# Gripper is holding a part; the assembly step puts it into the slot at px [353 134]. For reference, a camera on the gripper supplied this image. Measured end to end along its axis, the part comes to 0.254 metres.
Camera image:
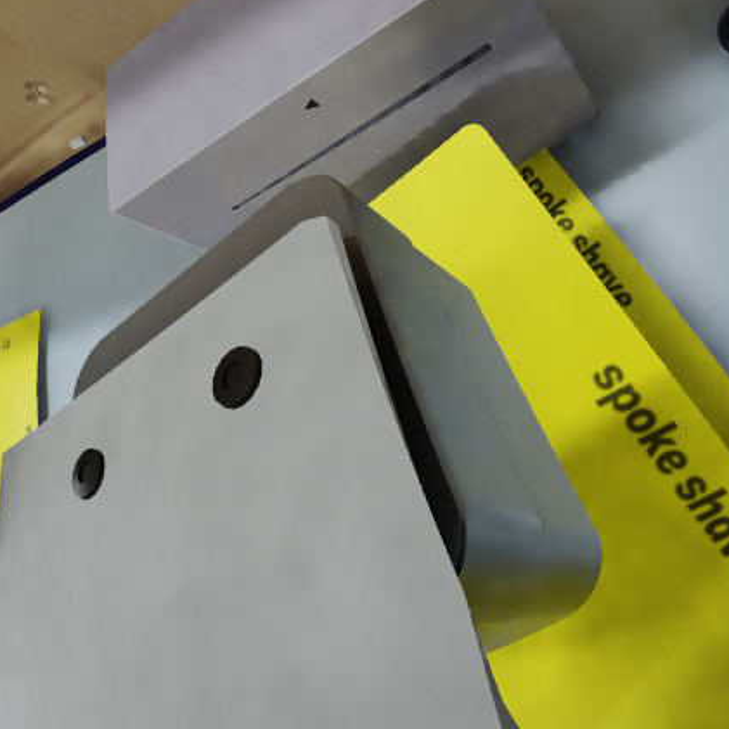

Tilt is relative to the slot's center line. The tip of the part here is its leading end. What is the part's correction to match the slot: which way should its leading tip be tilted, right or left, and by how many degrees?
Right, 12 degrees
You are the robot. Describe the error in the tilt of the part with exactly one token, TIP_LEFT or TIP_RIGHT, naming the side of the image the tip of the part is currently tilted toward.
TIP_LEFT
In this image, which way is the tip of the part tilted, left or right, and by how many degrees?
Left, 12 degrees
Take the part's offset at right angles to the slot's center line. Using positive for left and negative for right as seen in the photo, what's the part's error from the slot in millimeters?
+8.3 mm
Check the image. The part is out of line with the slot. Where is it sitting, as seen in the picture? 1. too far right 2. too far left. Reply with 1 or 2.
2
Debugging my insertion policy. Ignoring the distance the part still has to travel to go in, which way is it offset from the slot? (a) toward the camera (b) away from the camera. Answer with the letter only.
b
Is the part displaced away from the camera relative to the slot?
Yes
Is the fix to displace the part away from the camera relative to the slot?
No
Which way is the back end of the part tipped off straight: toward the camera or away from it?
The back end is tipped away from the camera.
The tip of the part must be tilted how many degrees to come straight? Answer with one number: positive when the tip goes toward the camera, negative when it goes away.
-5°
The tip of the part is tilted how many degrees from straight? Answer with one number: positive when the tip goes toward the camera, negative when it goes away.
+5°
